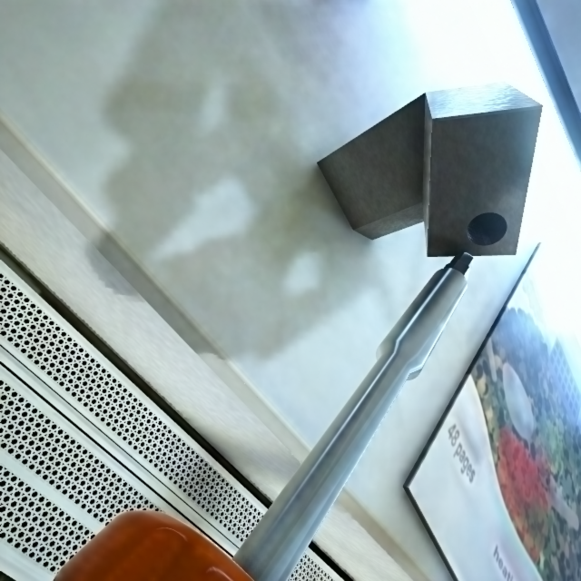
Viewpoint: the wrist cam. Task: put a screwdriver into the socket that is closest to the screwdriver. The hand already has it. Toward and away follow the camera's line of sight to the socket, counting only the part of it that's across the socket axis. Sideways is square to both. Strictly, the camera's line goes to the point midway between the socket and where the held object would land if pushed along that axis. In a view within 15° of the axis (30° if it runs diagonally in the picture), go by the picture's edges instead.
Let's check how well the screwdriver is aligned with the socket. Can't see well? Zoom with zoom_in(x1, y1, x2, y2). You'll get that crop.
zoom_in(410, 170, 560, 320)
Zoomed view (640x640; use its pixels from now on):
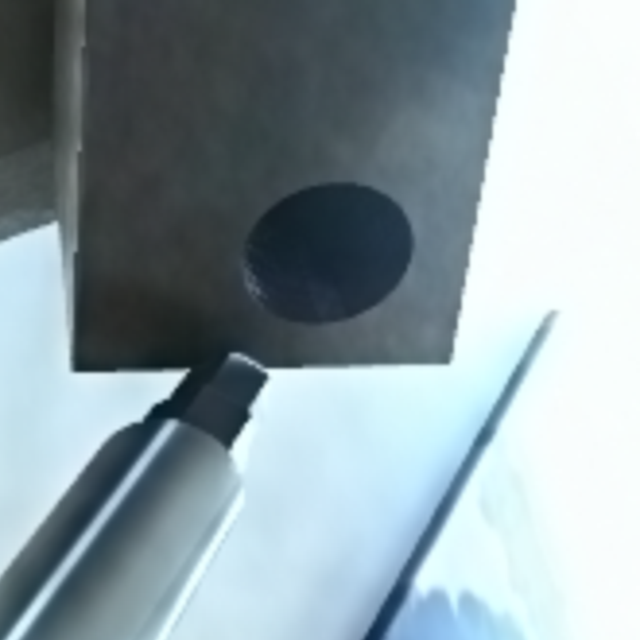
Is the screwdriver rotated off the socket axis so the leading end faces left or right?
Right
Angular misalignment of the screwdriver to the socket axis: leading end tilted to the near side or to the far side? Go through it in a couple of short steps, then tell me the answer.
Leading end at (243, 367)
30 mm back along its center line: (127, 543)
If it were straight, that would be at (311, 629)
The difference has a component of 105.9 px to the near side
At about 14.37 px/mm, that's 105.9 / 14.37 = 7.4 mm
Its back end leans asin(7.4 / 30) = 14° that way, so its leading end points to the far side
Final answer: Far side
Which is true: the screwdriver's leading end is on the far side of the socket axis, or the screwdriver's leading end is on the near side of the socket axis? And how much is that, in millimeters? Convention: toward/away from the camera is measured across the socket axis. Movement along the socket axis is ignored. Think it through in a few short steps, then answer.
Leading end at (243, 367), socket at (326, 255)
Gap along the axis ≈ 0.4 mm
Pushed straight in, it lands at (243, 364)
Its miss has a component of 80.7 px to the far side
Scale that way ≈ 12.66 px/mm
Offset = 80.7 / 12.66 = 6.4 mm
Final answer: Far side, 6.4 mm
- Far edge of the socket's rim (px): (345, 319)
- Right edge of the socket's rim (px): (411, 228)
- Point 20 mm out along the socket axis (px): (383, 406)
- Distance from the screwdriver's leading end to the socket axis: 9.4 mm
